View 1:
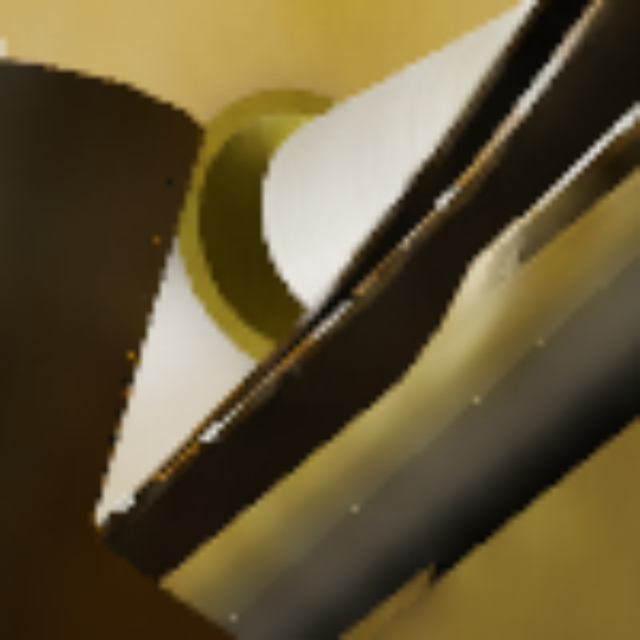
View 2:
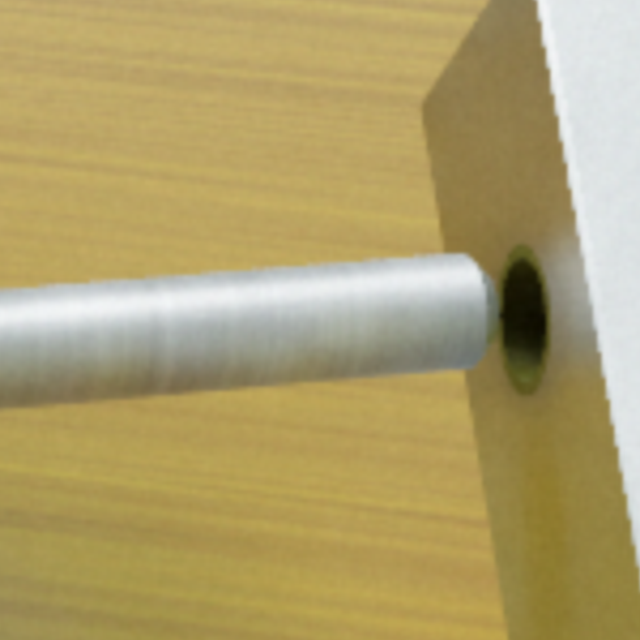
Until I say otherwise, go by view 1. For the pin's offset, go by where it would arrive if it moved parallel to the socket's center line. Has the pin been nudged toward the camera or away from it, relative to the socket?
Toward it
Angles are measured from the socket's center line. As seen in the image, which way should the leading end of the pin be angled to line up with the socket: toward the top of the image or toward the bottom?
top
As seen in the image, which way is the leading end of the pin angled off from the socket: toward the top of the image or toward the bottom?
bottom
